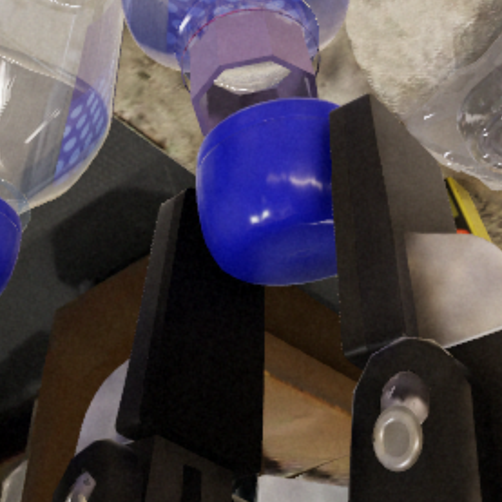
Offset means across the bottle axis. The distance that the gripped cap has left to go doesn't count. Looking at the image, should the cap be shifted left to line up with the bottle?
Yes
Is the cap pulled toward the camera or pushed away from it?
pulled
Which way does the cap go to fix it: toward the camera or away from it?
Away from the camera, 1.0 mm.
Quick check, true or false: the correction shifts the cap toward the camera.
False
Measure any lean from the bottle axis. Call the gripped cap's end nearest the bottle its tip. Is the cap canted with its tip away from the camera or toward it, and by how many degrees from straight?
Tip toward the camera, 11°
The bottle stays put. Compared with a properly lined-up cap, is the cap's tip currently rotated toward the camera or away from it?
The tip is rotated 11° toward the camera.
